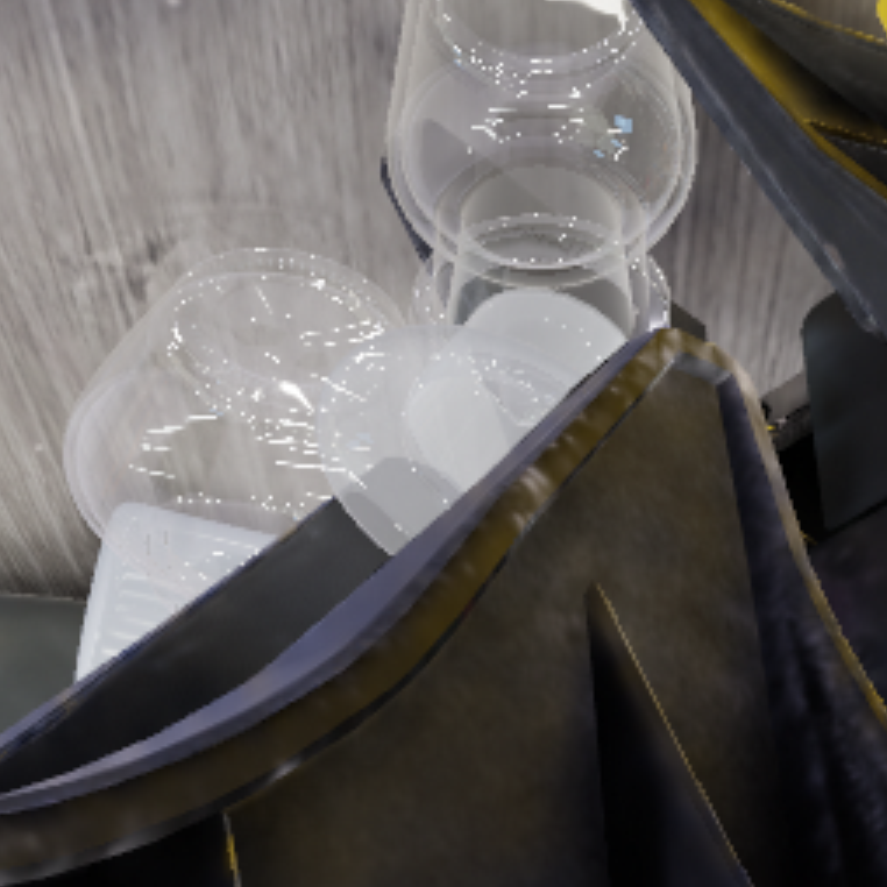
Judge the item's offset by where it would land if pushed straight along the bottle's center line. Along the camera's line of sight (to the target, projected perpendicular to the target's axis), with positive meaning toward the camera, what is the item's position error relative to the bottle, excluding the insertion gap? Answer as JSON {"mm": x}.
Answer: {"mm": 7.6}

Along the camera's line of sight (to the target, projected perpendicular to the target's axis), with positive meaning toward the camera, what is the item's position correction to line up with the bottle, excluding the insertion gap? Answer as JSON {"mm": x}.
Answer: {"mm": -7.6}

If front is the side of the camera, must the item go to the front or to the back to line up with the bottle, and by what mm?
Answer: To the back, 7.6 mm.

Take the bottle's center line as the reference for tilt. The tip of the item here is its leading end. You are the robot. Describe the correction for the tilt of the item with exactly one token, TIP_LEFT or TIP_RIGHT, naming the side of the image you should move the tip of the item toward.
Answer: TIP_LEFT

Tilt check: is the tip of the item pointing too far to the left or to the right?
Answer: right

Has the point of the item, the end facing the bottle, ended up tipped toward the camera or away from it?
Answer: Away from it

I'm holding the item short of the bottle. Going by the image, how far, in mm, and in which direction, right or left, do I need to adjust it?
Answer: 1.4 mm, left

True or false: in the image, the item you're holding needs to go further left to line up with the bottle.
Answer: True

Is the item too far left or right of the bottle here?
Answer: right
